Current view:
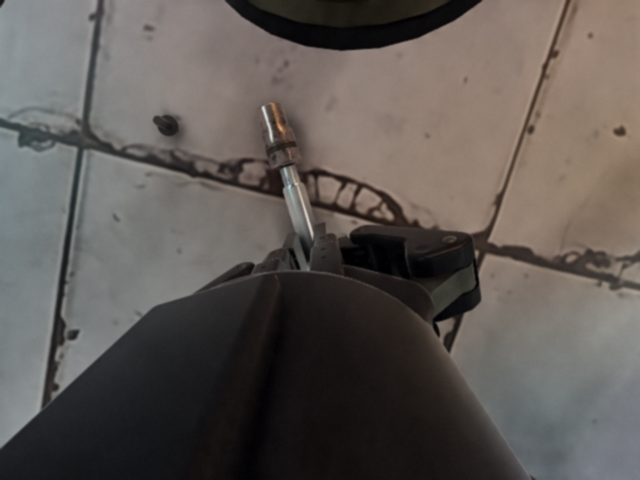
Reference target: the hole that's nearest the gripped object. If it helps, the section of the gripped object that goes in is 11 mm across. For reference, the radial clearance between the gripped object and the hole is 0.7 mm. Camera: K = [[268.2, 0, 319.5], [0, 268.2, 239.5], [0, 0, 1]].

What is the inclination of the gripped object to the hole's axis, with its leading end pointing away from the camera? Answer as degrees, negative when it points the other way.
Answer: 4
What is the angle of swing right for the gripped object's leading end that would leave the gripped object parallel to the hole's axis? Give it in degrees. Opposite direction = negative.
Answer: -1
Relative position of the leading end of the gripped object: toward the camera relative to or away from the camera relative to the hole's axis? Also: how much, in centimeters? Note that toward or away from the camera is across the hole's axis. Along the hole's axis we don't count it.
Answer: Can't tell exactly from this view: somewhere between 1.50 cm toward and 0.30 cm away. A closer look or another angle would help.
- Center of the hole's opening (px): [286, 165]
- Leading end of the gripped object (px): [287, 168]
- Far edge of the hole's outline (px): [287, 166]
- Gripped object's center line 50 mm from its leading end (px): [309, 239]
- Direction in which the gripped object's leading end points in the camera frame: [-0.29, -0.95, -0.06]
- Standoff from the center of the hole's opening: 0.24 cm
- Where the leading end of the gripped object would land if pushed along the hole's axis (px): [286, 164]
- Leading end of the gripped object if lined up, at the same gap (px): [288, 168]
